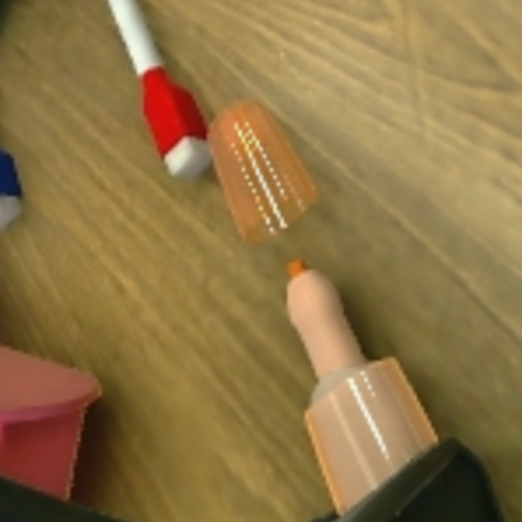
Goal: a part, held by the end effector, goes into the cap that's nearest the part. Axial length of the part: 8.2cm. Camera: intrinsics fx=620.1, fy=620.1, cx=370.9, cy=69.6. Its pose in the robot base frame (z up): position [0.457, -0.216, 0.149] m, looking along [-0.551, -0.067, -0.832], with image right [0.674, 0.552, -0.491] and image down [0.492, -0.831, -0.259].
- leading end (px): [293, 259]
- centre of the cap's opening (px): [280, 217]
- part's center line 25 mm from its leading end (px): [334, 351]
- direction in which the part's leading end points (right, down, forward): [-0.45, -0.71, 0.54]
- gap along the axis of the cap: 13.4 mm
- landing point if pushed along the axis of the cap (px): [273, 216]
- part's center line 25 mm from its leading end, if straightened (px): [337, 350]
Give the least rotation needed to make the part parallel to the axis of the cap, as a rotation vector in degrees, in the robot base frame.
[1, 2, 0]
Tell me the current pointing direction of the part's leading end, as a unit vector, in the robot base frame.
[-0.95, 0.30, -0.04]
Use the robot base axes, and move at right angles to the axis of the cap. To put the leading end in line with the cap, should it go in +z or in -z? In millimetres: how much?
3.2 mm -z
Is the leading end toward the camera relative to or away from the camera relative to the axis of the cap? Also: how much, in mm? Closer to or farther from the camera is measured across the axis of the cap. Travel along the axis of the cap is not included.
Unclear from this view: probably between 12.0 mm toward and 1.0 mm toward. I'd look again from closer, or from another side.
